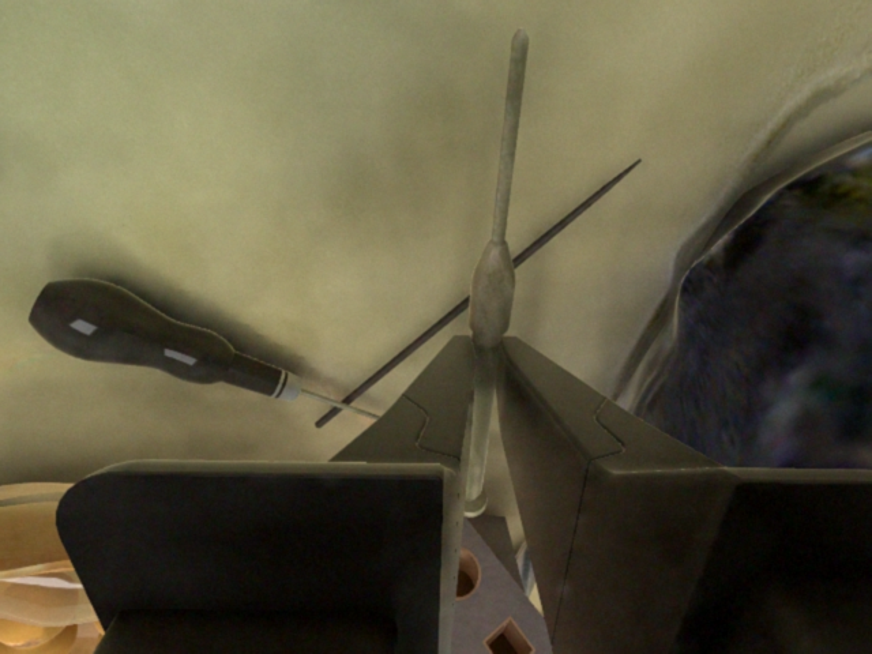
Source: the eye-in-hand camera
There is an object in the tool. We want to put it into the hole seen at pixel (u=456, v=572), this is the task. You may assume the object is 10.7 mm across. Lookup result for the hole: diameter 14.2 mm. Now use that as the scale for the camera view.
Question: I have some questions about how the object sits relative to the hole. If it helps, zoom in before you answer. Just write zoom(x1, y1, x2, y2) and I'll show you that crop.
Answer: zoom(400, 380, 630, 610)
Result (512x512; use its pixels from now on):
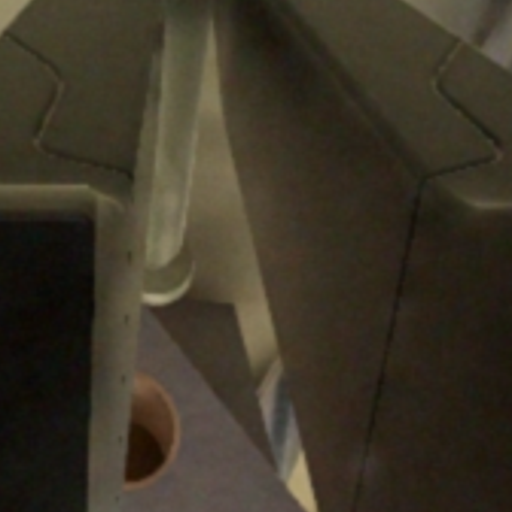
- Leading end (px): [151, 273]
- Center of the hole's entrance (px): [125, 428]
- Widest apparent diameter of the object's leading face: 77 px
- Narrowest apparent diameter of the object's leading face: 70 px
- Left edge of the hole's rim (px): [76, 421]
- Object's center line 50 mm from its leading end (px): [180, 23]
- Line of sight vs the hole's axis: 13 deg
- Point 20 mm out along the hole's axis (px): [128, 390]
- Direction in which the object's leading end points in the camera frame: [-0.01, 0.76, 0.65]
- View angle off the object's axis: 30 deg
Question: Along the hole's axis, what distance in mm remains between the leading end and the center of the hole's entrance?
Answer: Can't tell exactly from nearly end-on: roughly 20 to 39 mm. A side view would help.
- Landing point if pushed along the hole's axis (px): [144, 340]
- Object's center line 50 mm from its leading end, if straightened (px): [172, 90]
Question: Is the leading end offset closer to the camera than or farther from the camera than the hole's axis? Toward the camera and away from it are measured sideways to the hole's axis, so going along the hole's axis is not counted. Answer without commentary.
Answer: Farther
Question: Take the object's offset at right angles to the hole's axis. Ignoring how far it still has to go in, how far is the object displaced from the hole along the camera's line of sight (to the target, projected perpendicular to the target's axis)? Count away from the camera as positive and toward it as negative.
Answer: +13 mm
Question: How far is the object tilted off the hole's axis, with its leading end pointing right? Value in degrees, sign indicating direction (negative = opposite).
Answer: 0
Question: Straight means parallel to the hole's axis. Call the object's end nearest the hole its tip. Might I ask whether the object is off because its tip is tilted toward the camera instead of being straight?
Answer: Yes
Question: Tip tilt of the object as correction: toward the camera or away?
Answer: As correction, the tip should be tilted 10° away from the camera.
